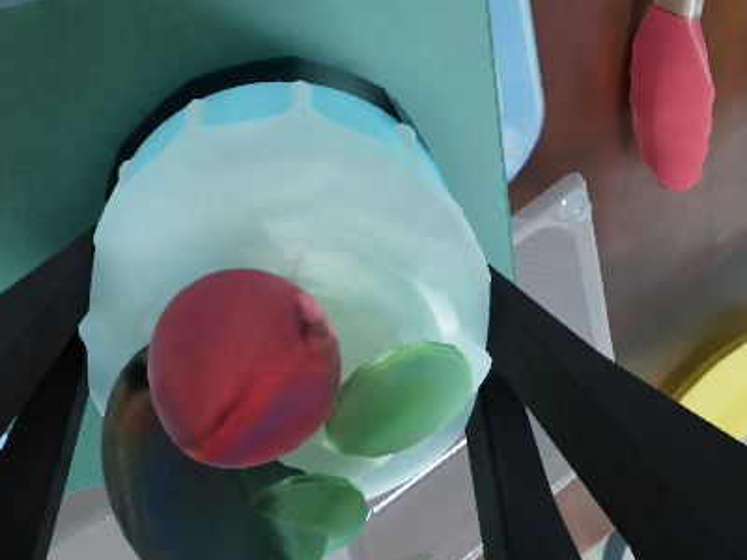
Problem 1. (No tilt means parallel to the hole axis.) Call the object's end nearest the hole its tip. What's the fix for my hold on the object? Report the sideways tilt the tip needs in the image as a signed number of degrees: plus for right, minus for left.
-9.0°
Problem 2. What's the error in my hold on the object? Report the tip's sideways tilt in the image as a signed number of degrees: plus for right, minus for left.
9.0°
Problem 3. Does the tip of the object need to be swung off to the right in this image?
No.
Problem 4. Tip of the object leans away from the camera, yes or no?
Yes
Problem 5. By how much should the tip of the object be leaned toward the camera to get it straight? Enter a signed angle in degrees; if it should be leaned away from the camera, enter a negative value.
4.2°
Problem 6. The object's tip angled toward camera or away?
away
